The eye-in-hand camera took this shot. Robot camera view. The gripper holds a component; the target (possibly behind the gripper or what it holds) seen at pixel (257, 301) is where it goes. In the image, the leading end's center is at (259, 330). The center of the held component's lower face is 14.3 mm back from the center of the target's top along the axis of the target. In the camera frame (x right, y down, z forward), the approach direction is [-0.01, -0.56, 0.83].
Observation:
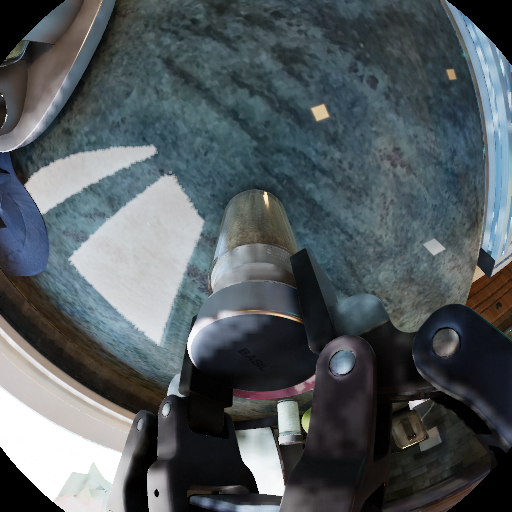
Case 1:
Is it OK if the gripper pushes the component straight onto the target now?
Not yet. Swing the component's tail end 2° right and 6° to the far side, pivoting on its leading end. Then push it straight on.
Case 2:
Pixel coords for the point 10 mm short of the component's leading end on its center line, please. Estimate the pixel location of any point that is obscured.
(259, 352)
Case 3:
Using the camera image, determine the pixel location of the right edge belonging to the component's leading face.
(321, 328)
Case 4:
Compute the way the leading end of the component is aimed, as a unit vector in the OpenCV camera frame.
[0.03, -0.47, 0.88]
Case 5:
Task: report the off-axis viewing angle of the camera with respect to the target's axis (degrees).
46
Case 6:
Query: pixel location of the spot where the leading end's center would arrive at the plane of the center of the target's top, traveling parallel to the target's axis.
(258, 301)
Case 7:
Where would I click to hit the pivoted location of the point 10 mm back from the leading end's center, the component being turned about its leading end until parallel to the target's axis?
(260, 353)
